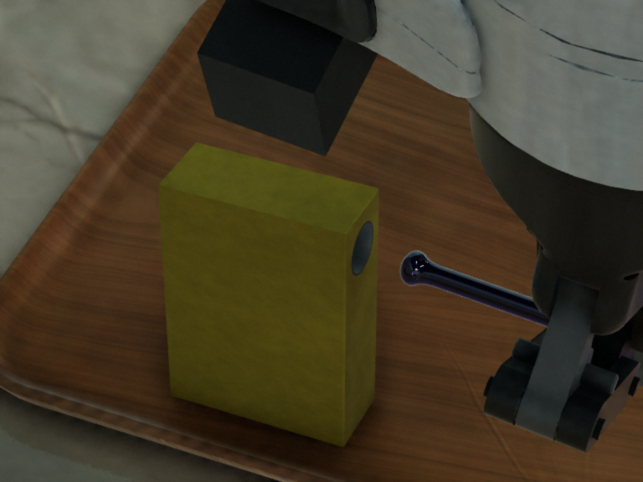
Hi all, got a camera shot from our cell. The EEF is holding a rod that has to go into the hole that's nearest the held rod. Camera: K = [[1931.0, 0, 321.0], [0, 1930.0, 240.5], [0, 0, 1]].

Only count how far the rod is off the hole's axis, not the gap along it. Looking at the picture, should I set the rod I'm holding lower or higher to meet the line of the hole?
higher

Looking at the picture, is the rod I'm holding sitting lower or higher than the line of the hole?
lower

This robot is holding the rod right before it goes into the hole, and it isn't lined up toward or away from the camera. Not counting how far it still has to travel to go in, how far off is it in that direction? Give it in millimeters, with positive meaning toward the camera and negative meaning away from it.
-4 mm

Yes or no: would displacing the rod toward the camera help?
Yes

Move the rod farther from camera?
No

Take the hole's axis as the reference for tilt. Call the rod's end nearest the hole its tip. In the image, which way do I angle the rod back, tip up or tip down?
Tip down

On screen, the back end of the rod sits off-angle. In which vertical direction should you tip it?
Up
